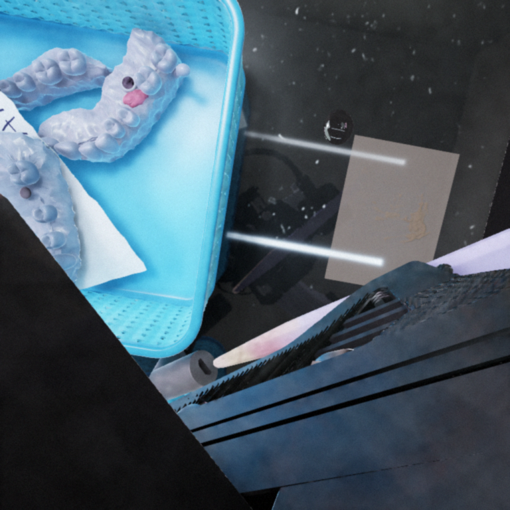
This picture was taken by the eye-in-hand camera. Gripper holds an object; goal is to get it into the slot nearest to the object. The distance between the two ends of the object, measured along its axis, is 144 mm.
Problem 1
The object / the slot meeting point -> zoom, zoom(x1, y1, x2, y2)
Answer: zoom(170, 300, 290, 420)
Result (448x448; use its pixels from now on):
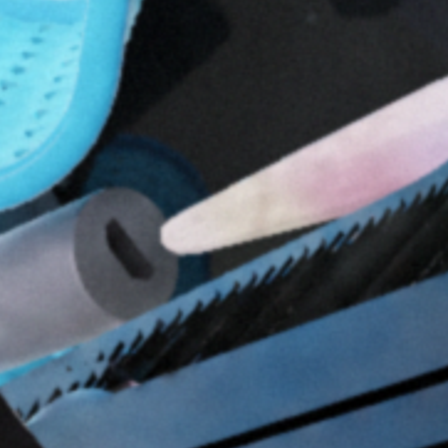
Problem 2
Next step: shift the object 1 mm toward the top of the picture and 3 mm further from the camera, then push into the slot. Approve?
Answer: Yes. It's already straight, so go ahead.
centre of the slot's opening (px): [127, 252]
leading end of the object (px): [165, 243]
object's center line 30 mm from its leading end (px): [373, 163]
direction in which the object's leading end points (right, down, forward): [-0.68, 0.41, 0.61]
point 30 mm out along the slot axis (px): [323, 173]
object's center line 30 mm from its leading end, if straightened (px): [379, 157]
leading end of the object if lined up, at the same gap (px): [183, 230]
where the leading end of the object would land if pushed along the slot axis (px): [109, 266]
